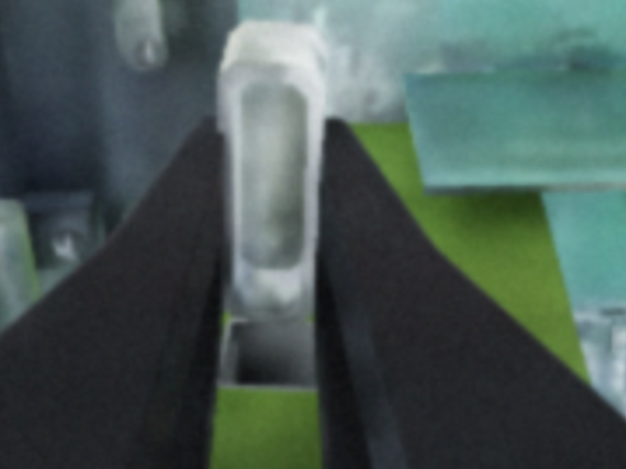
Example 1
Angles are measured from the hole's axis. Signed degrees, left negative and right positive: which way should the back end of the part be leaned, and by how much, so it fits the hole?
-4°

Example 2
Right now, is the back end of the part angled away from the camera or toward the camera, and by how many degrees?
Toward the camera, 6 degrees

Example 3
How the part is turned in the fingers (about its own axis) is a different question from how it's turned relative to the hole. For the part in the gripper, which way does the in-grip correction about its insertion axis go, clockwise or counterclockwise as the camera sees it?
counterclockwise

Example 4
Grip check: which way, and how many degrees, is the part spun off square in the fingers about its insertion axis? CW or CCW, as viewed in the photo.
CW 5°

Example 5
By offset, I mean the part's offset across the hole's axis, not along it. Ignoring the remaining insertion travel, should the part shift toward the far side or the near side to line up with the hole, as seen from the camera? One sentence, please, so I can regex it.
It should shift toward the far side.

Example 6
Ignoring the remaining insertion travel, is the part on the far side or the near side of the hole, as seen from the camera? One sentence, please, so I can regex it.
It is on the near side.
